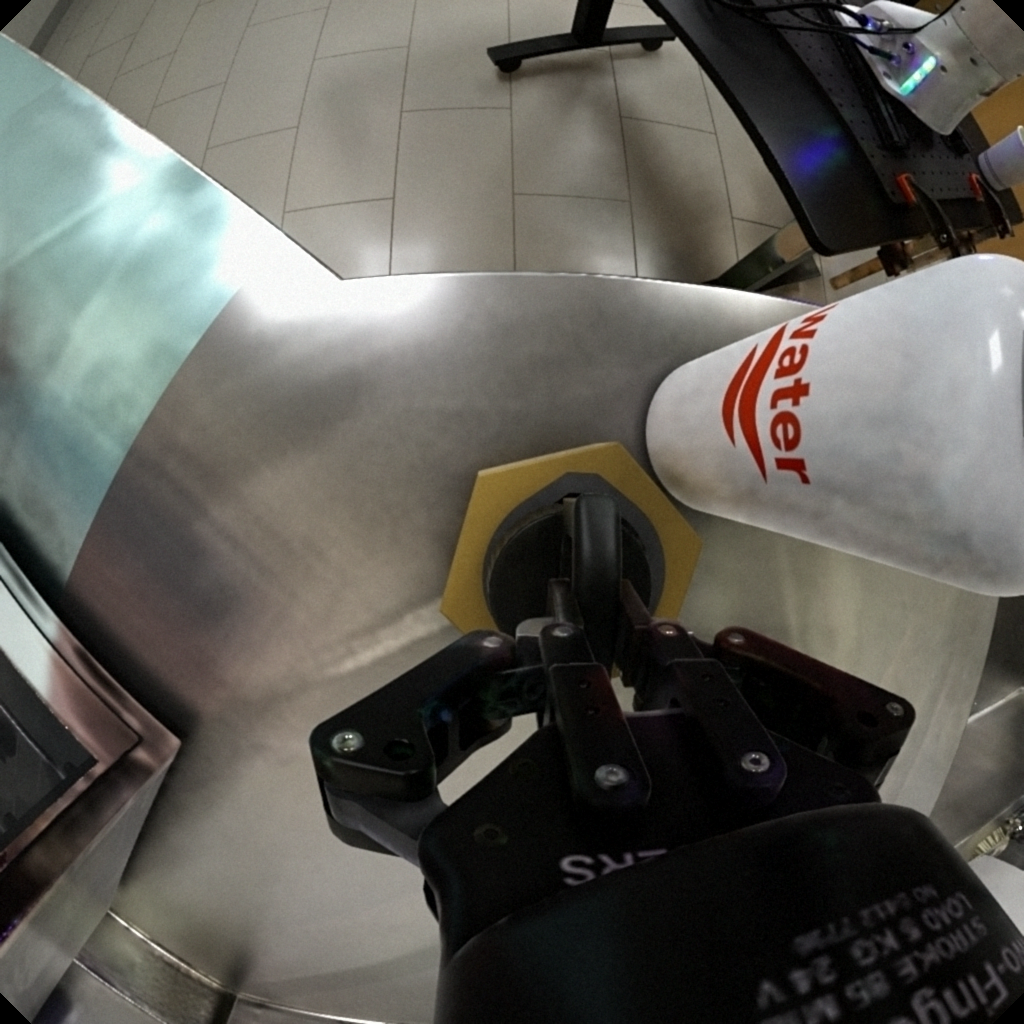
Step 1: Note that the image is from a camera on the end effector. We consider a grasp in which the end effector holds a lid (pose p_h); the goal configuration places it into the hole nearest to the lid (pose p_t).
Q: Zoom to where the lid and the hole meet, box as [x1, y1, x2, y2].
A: [410, 330, 760, 680]
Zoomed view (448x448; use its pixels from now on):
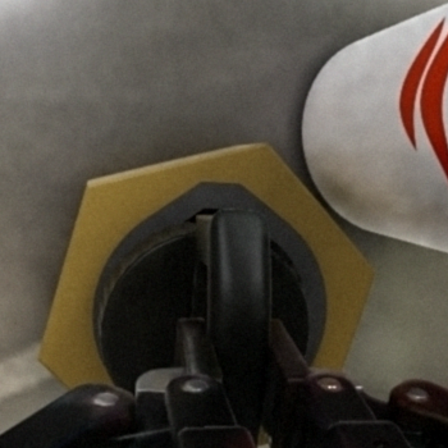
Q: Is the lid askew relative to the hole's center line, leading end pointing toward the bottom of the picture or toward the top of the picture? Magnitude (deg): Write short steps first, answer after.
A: Leading end at [197, 319]
50 mm back along its center line: [225, 367]
If it were straight, that would be at [227, 365]
The difference has a component of 1.7 px toward the bottom of the picture
At about 3.47 px/mm, that's 1.7 / 3.47 = 0.5 mm
Its rear end leans asin(0.5 / 50) = 1° that way, so its leading end points toward the top of the picture
Final answer: 1° up
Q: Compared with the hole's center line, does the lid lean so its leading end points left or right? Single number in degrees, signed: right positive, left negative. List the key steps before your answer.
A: Leading end at [197, 319]
50 mm back along its center line: [225, 367]
If it were straight, that would be at [227, 365]
The difference has a component of 1.9 px left
At about 3.6 px/mm, that's 1.9 / 3.6 = 0.5 mm
Its rear end leans asin(0.5 / 50) = 1° that way, so its leading end points right
Final answer: +1
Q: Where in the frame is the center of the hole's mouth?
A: [213, 317]
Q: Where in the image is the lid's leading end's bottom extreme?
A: [195, 411]
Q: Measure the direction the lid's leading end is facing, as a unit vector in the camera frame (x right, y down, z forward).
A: [-0.05, -0.13, 0.99]
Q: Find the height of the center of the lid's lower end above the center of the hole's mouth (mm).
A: 6.3
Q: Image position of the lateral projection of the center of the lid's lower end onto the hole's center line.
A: [216, 321]
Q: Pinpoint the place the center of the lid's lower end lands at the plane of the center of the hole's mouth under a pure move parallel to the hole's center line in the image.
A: [194, 315]
